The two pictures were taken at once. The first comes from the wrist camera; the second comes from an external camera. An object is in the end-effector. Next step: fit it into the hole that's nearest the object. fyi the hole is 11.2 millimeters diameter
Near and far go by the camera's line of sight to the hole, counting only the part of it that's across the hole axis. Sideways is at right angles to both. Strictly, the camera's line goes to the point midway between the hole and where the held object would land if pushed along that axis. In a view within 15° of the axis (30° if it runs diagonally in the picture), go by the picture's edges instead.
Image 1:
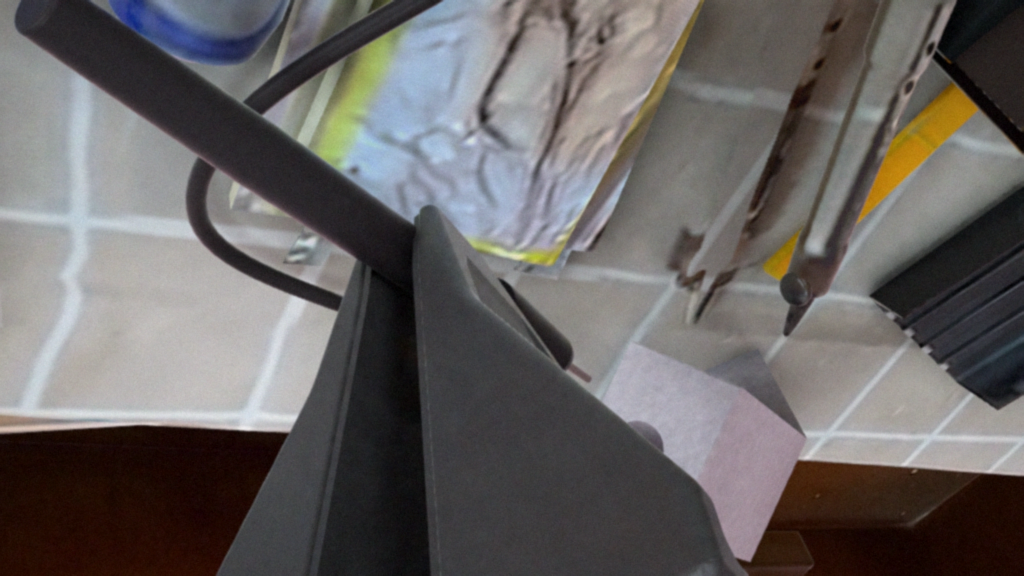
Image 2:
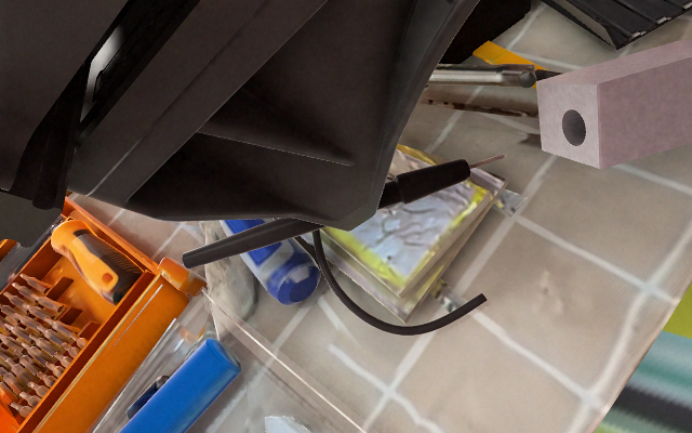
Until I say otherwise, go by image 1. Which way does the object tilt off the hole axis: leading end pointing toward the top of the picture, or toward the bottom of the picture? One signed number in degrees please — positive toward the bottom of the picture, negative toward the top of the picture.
3
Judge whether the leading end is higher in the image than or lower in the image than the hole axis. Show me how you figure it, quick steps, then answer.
Leading end at [591, 381], hole at [635, 450]
Gap along the axis ≈ 17.9 mm
Pushed straight in, it lands at [630, 403]
Its miss has a component of 40.0 px toward the top of the picture
Scale that way ≈ 5.35 px/mm
Offset = 40.0 / 5.35 = 7.5 mm
Answer: higher
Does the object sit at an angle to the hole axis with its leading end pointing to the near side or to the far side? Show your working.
If it were straight, the object would be seen about 28° from end-on
It's seen about 32° from end-on
Its tail end leans 32 - 28 = 4° to the far side, so its leading end points to the near side
Answer: near side
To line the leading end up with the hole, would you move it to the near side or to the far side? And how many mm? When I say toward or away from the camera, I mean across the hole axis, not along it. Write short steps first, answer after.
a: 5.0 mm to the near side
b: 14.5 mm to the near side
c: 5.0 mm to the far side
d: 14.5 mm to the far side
Image 1: leading end at [591, 381], hole at [635, 450]
Image 2: leading end at [506, 155], hole at [573, 128]
Let g be the gap along the axis, d the offset away from image 1's camera, and s the offset downward in image 1
s ≈ -7.5 mm
In image 1 it looks 11.6 mm out along the axis: 0.41 g + 0.91 d + 0.04 s = 11.6
In image 2 it looks 19.8 mm out along the axis: 0.85 g + 0.17 d - 0.5 s = 19.8
Solving: g = 17.9 mm, d = 5.0 mm
Answer: a
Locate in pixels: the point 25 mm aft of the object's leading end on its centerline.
[521, 333]
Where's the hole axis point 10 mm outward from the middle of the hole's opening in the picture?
[613, 440]
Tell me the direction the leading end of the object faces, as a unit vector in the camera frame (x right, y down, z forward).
[0.50, 0.37, 0.78]
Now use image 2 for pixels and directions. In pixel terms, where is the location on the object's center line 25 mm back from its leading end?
[432, 179]
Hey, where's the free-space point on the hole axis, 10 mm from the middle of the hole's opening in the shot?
[541, 137]
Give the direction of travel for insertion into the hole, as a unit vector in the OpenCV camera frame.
[0.96, -0.28, 0.01]
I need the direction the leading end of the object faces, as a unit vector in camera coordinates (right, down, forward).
[0.95, -0.31, -0.05]
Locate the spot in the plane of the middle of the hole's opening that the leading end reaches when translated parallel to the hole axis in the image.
[559, 139]
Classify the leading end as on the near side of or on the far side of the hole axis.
far side
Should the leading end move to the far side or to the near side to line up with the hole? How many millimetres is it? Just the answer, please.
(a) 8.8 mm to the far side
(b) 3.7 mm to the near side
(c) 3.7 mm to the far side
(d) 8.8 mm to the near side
d
